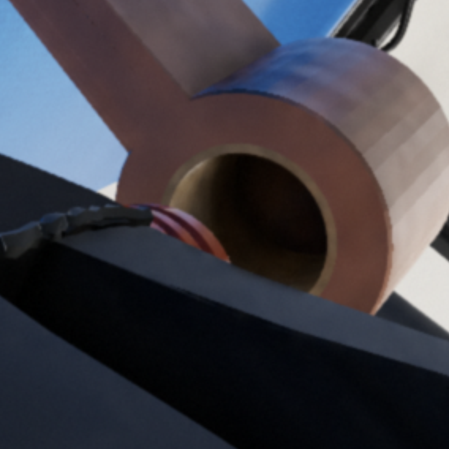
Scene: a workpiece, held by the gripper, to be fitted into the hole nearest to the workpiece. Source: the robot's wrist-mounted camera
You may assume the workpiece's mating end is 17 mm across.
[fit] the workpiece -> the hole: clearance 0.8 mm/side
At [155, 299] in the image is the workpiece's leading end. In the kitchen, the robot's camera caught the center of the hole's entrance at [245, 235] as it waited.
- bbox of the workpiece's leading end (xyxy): [73, 203, 243, 396]
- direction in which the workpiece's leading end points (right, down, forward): [0.52, -0.05, 0.85]
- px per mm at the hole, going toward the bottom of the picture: 8.6
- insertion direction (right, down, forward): [0.46, -0.30, 0.84]
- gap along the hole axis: 33 mm
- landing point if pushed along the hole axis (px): [280, 194]

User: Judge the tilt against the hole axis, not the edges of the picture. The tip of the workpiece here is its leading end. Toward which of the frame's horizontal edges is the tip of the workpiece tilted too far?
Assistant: Toward the bottom edge

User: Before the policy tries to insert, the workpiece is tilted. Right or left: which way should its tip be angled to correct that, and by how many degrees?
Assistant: Left, 5.1 degrees

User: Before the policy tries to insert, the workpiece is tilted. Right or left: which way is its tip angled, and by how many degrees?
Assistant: Right, 5.1 degrees

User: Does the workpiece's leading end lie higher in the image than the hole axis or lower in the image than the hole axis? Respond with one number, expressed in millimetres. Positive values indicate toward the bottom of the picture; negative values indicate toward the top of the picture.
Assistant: -5

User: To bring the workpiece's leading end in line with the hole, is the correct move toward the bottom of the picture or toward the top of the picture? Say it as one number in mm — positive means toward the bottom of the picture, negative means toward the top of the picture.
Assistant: 5
